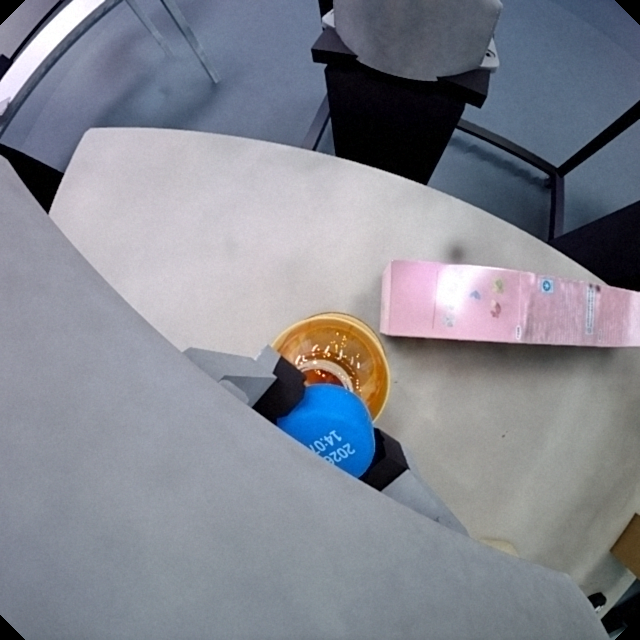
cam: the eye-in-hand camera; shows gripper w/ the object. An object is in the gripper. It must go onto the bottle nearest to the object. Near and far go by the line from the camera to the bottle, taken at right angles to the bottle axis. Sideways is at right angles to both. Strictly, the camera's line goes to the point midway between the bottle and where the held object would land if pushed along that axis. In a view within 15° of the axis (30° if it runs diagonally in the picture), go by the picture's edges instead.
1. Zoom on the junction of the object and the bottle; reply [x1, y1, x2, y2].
[250, 350, 410, 510]
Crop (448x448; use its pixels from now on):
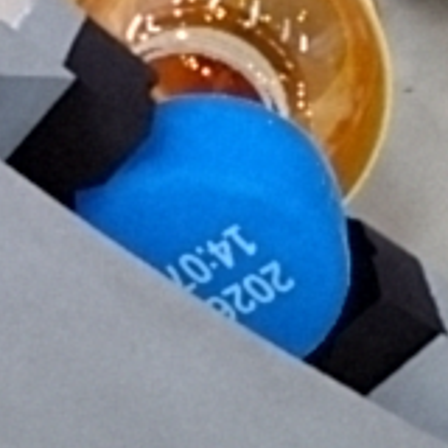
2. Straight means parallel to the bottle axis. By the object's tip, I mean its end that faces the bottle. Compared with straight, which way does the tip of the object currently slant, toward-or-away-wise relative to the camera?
Toward the camera
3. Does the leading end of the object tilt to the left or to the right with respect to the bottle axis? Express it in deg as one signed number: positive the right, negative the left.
-8
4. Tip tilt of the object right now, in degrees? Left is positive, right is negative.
+8°
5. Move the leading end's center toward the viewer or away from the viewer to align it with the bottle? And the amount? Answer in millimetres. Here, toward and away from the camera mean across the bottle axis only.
2 mm toward
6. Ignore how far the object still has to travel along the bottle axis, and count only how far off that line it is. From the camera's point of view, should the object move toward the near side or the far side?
Toward the near side.
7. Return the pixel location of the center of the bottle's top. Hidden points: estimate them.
[185, 138]
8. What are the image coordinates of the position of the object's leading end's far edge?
[161, 303]
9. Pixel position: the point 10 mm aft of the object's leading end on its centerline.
[201, 268]
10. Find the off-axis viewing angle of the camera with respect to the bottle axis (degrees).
16
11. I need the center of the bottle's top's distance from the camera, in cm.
10.5 cm
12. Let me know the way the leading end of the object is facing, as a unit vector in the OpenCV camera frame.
[0.04, -0.24, 0.97]
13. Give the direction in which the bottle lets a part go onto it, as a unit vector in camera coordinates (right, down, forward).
[0.11, 0.01, 0.99]
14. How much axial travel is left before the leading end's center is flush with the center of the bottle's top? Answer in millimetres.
17 mm
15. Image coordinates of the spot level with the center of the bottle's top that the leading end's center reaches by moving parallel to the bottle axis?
[218, 166]
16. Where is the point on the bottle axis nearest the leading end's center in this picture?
[165, 178]
